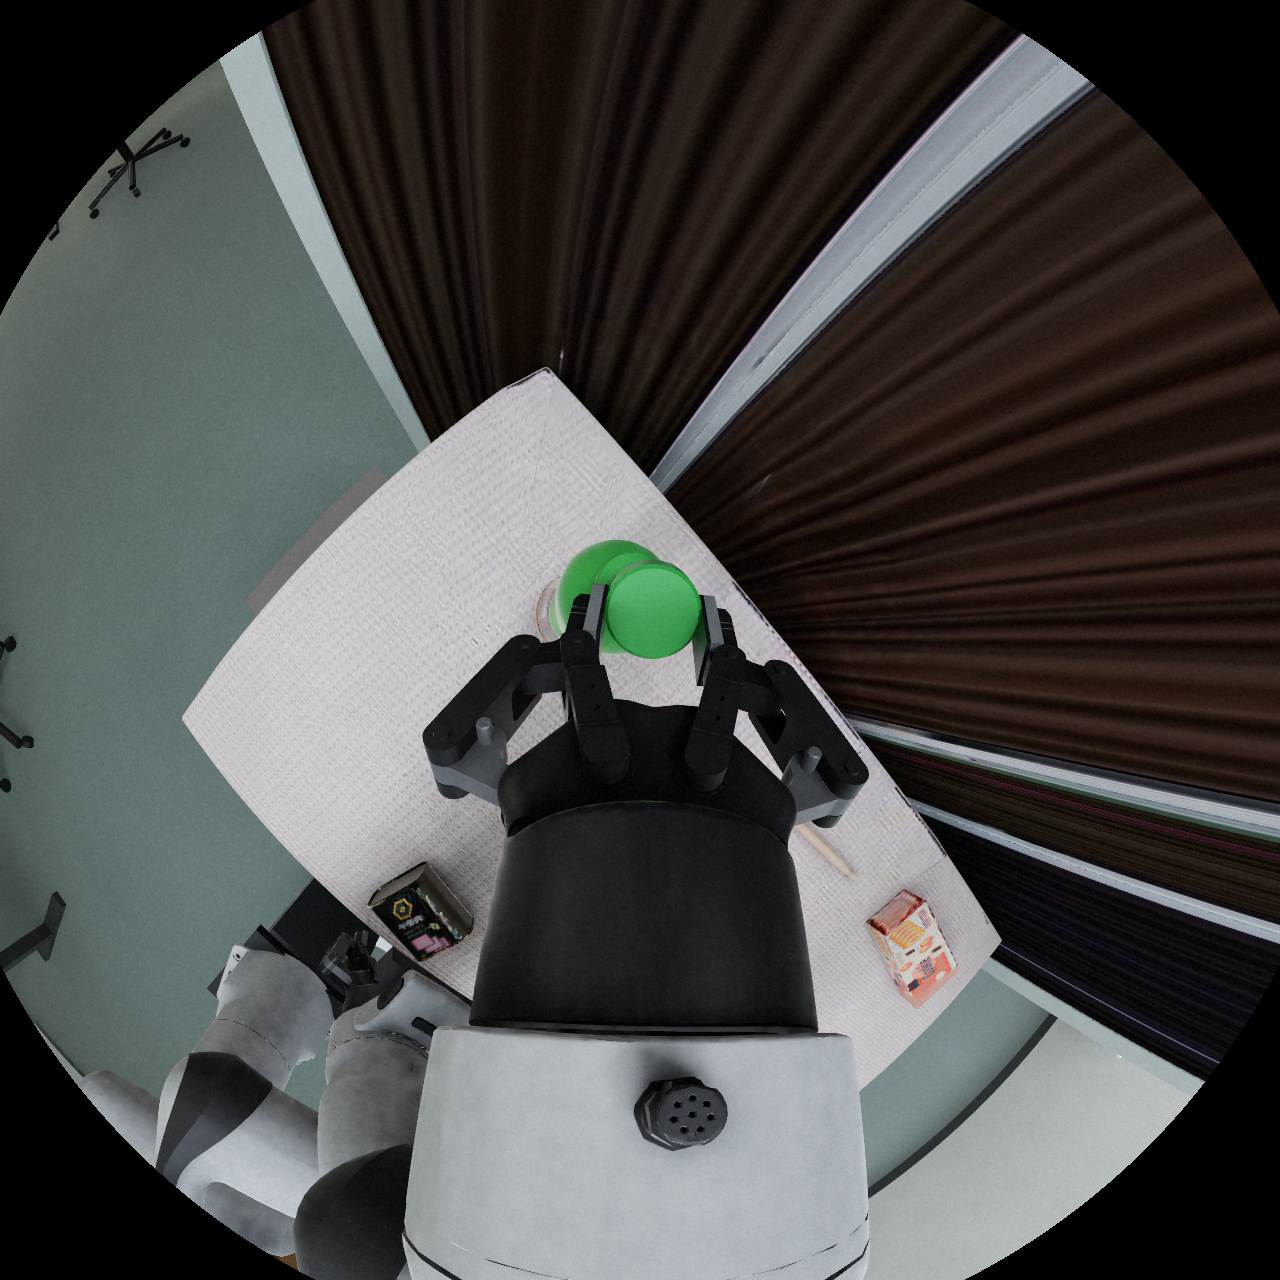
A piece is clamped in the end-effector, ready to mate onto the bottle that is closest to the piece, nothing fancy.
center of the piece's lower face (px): (651, 604)
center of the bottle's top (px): (633, 587)
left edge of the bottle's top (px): (597, 587)
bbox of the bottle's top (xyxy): [598, 552, 668, 623]
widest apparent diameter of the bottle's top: 72 px
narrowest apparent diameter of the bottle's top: 69 px
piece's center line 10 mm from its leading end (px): (652, 609)
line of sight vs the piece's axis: 12°
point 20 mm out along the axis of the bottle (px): (643, 583)
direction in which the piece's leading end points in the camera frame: [-0.02, -0.28, 0.96]
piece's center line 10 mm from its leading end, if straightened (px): (657, 603)
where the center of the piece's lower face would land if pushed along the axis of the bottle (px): (646, 605)

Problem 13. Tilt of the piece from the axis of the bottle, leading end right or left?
right

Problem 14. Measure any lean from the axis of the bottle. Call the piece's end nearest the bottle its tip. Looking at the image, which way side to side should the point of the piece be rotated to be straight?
Left

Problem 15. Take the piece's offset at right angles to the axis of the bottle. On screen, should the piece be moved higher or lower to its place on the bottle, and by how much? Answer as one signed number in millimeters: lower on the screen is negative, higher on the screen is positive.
+8.3 mm

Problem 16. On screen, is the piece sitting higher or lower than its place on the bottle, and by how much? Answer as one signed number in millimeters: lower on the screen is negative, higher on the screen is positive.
-8.3 mm

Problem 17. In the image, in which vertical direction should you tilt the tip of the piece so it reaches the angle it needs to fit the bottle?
Down

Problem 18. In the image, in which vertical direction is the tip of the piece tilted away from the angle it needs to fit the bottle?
Up
